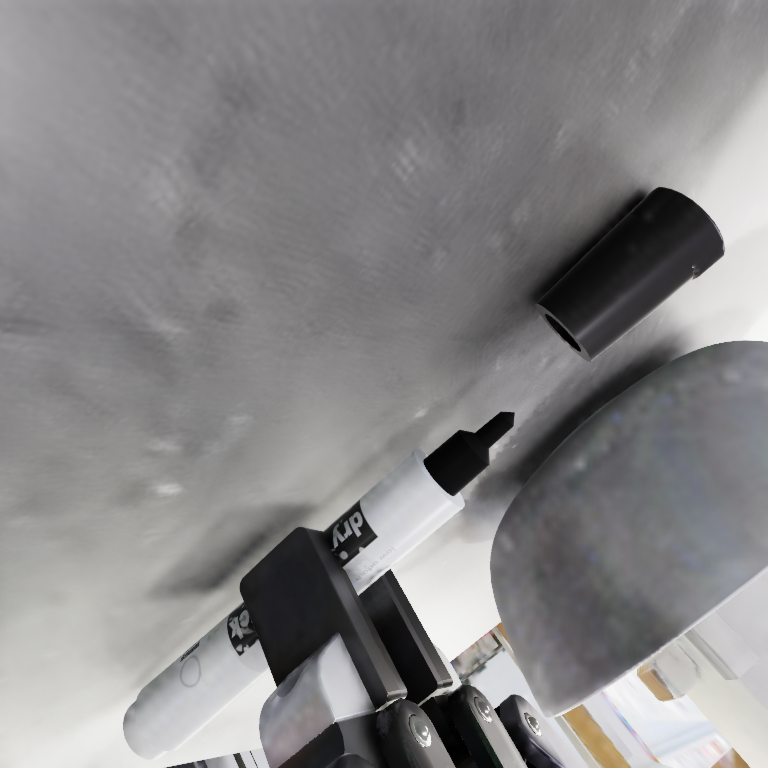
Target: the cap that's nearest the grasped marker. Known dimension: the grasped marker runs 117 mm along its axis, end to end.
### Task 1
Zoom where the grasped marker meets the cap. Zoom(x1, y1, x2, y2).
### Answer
zoom(330, 210, 650, 530)
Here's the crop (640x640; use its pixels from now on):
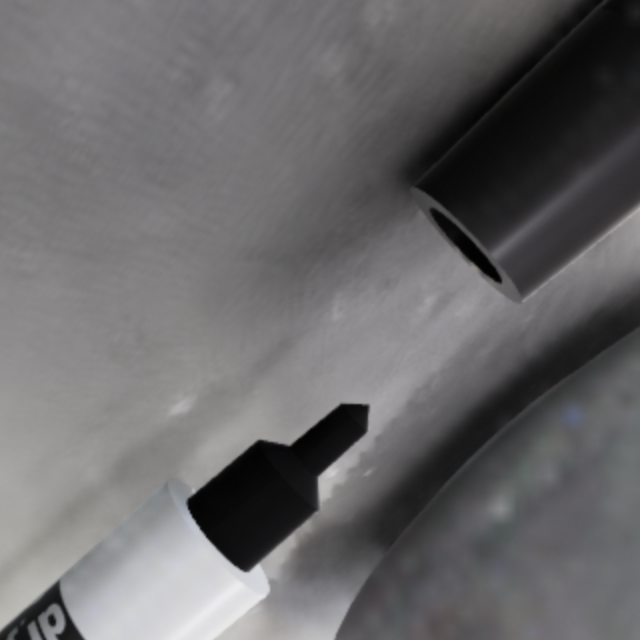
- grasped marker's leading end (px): (369, 404)
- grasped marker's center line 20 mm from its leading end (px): (225, 529)
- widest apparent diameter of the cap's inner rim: 105 px
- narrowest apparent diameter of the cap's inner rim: 16 px
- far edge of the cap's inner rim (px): (460, 251)
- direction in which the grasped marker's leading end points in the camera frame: [0.72, -0.67, -0.19]
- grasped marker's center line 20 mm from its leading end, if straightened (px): (224, 531)
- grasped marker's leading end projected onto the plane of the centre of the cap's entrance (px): (505, 286)
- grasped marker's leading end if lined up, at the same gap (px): (331, 363)
